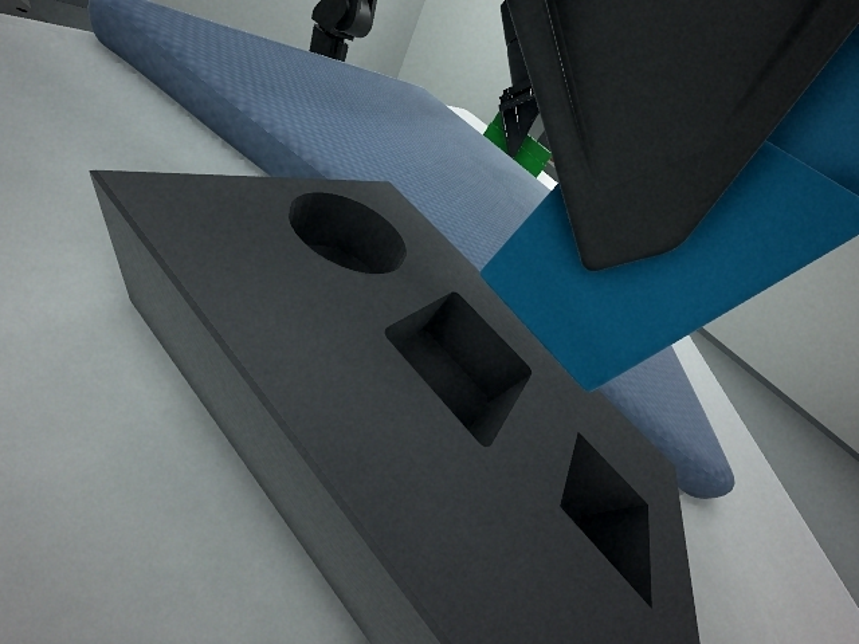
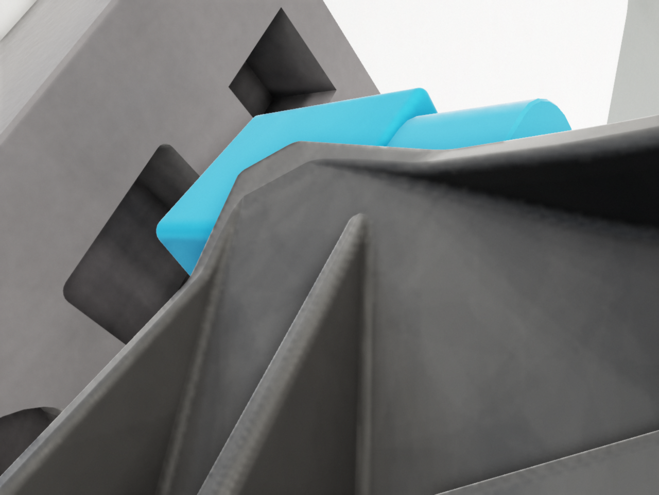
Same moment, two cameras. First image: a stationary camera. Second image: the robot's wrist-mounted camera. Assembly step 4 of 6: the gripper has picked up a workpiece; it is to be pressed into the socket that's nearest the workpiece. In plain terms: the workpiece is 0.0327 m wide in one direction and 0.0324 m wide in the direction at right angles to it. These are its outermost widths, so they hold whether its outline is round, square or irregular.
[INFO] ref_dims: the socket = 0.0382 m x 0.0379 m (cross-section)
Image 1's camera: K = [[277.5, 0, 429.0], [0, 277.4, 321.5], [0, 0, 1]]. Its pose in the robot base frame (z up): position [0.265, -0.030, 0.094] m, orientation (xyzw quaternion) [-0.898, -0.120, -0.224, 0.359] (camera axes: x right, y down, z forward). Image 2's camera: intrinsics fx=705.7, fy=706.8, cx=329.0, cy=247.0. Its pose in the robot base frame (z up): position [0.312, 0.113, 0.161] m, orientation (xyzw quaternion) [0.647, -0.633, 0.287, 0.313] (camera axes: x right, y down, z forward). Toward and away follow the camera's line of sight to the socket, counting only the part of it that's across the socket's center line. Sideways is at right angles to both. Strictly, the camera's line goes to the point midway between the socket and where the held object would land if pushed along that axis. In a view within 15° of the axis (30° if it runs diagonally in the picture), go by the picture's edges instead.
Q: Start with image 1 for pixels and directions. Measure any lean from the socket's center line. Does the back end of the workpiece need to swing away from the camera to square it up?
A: No
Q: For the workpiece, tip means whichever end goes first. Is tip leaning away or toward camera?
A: toward
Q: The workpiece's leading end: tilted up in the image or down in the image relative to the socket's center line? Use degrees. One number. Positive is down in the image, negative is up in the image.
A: 1.2
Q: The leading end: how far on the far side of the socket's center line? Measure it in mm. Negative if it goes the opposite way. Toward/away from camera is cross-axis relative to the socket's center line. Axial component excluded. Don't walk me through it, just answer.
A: 5.0
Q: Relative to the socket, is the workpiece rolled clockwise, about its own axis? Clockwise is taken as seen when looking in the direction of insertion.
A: Yes
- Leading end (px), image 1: (550, 315)
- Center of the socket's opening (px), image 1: (467, 353)
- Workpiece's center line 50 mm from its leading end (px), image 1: (824, 87)
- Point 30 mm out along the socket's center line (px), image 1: (546, 283)
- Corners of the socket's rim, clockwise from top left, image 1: (380, 330), (455, 290), (533, 371), (487, 452)
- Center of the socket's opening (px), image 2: (177, 268)
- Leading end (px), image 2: (258, 233)
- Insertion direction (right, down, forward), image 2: [-0.77, -0.04, 0.64]
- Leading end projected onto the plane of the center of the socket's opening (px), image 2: (178, 230)
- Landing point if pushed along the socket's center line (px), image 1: (489, 363)
